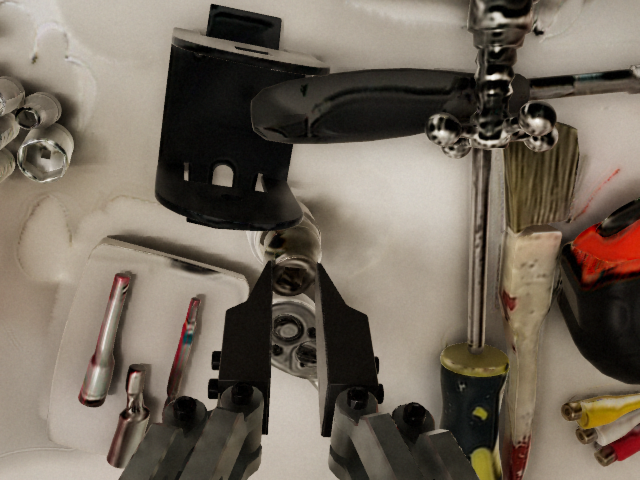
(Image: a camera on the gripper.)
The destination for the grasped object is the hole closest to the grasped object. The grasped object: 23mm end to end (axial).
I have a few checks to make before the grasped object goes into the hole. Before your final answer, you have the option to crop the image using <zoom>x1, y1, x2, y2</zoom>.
<zoom>240, 150, 380, 290</zoom>
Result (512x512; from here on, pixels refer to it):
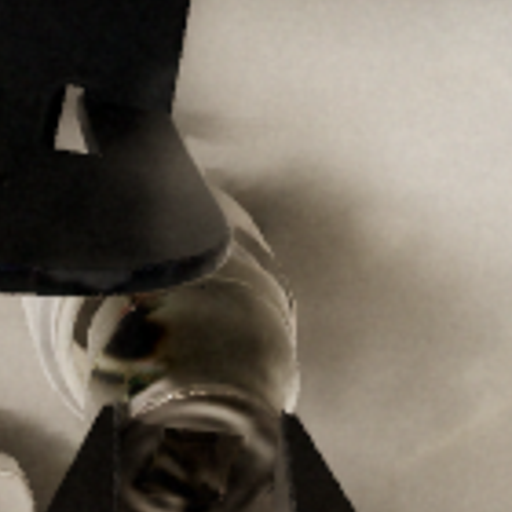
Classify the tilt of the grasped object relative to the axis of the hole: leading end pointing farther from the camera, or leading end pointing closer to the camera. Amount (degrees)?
10 degrees closer
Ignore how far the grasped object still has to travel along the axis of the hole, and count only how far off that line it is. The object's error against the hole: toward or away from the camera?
Toward
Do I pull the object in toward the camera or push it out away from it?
Push it out away from the camera, 6.7 mm.
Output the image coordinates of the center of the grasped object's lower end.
(190, 333)
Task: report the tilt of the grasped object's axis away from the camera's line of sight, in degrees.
34
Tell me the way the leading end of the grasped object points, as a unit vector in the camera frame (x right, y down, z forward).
[-0.05, -0.56, 0.83]
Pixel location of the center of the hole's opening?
(175, 342)
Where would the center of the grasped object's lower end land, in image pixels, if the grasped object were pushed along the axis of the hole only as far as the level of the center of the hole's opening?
(169, 280)
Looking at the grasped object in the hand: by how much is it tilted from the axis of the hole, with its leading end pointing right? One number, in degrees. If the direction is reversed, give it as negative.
11
